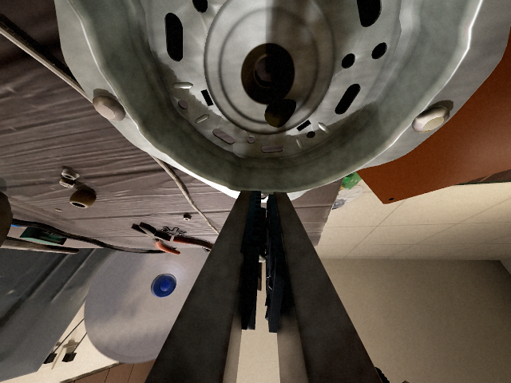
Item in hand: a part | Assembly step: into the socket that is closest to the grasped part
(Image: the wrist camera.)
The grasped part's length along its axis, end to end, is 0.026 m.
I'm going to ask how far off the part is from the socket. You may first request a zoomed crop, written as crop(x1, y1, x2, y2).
crop(220, 170, 320, 270)
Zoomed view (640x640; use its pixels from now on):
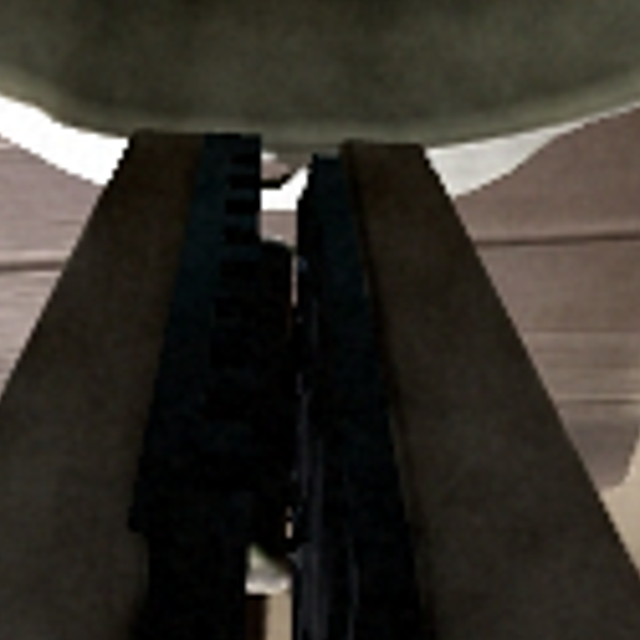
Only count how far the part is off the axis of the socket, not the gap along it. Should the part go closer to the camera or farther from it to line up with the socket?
Closer
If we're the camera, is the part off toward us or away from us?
away from us
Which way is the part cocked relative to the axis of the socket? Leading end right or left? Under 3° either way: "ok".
ok
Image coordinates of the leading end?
[269, 242]
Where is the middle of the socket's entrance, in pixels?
[265, 175]
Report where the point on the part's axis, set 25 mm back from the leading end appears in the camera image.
[256, 569]
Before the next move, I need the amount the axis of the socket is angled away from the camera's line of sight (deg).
57.9°
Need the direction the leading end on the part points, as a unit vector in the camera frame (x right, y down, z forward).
[0.06, -0.85, 0.53]
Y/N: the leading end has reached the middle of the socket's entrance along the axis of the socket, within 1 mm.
no
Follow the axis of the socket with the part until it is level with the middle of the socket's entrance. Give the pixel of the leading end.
[270, 193]
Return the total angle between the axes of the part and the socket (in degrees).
2.1°
